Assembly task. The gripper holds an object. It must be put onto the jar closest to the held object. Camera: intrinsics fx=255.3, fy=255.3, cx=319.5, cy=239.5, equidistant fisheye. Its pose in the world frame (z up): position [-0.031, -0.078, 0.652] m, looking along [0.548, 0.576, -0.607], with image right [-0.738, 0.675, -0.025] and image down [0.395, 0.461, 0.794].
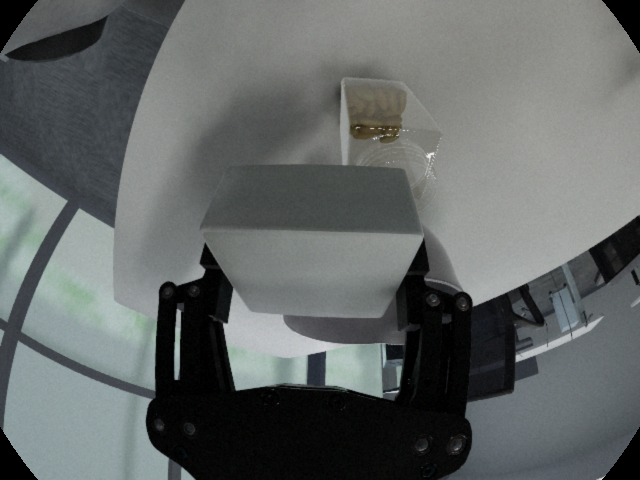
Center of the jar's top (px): [399, 192]
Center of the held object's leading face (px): [316, 225]
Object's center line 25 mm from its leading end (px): [312, 284]
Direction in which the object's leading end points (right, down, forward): [0.05, -0.80, 0.60]
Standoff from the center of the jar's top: 41.5 mm
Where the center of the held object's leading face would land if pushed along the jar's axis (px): [319, 161]
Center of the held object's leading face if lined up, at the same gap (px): [414, 254]
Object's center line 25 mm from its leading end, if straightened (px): [314, 284]
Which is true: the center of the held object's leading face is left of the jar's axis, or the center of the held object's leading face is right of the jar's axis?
Left
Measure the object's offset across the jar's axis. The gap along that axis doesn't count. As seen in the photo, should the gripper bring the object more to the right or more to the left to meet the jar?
It should bring it more to the right.
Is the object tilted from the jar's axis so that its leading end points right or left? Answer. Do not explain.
Right
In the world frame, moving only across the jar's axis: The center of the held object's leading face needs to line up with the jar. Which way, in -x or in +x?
-x
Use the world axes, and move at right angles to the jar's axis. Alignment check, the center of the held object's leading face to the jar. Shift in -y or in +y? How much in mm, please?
+y, 43.3 mm
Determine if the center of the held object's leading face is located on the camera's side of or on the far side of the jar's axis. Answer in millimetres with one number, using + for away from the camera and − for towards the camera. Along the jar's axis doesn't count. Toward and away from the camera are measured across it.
-27.9
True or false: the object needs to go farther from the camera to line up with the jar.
True
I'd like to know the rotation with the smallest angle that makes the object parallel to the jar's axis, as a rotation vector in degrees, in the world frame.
[-1, -1, 0]
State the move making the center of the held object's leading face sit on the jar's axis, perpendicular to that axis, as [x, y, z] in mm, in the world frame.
[-20.2, 43.3, 0.0]
